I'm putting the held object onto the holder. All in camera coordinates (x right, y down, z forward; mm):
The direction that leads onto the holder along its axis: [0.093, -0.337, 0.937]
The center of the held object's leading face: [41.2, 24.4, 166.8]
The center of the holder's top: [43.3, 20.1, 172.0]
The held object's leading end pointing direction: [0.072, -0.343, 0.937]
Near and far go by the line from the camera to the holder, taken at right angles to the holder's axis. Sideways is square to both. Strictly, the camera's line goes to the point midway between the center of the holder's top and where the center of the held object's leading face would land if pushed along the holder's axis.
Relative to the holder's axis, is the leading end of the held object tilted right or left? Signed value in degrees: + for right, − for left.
-1.0
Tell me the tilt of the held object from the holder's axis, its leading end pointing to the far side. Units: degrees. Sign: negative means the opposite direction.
-0.7
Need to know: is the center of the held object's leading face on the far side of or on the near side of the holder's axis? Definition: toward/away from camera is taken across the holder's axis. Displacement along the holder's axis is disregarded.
Far side
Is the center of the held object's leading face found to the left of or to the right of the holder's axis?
Left
